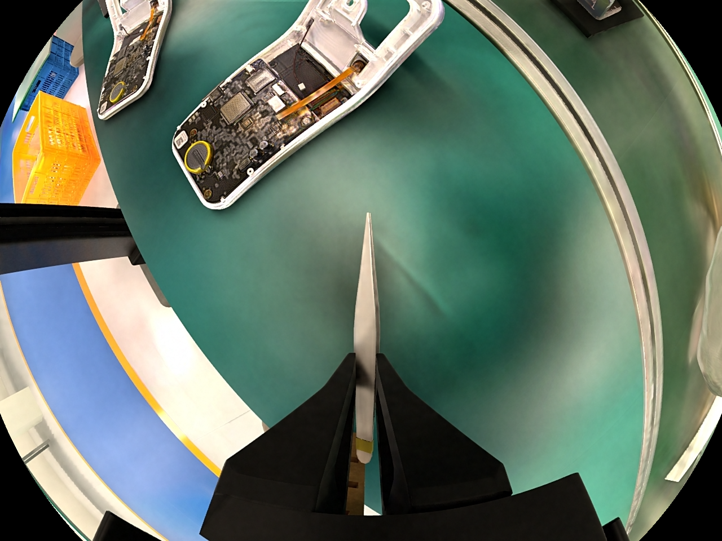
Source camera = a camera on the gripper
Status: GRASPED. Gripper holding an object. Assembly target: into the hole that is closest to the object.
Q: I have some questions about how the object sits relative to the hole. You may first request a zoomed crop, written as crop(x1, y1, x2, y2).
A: crop(320, 400, 420, 500)
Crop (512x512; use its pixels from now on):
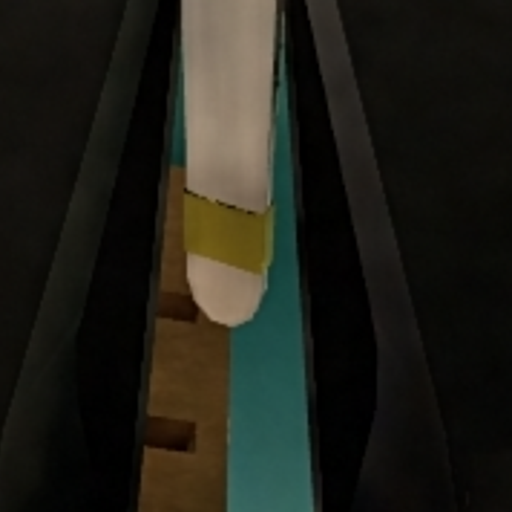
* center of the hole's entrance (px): [146, 430]
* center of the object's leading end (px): [225, 317]
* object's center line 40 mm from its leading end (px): [228, 33]
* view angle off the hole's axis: 38°
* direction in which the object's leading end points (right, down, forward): [0.00, 0.99, 0.14]
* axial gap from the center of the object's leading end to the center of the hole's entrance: 16.8 mm
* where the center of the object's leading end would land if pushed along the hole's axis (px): [193, 407]
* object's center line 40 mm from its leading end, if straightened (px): [317, 35]
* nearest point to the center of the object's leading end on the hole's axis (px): [176, 340]

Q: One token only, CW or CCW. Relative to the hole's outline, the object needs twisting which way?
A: CCW

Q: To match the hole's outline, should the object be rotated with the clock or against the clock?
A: against

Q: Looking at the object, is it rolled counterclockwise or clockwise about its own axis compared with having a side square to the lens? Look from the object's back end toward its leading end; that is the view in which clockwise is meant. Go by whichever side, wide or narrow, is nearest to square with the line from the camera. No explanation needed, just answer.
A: clockwise

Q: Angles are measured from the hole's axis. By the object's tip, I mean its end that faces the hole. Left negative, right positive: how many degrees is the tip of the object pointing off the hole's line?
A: 11°

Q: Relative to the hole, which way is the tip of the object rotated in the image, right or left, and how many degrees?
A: Right, 11 degrees

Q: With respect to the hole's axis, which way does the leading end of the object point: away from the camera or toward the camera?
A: away

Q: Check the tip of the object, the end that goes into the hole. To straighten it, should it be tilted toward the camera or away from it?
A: Toward the camera

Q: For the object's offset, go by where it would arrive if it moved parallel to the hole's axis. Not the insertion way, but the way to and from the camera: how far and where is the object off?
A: 5.5 mm too far from the camera

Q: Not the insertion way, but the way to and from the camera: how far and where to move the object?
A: 5.5 mm closer to the camera
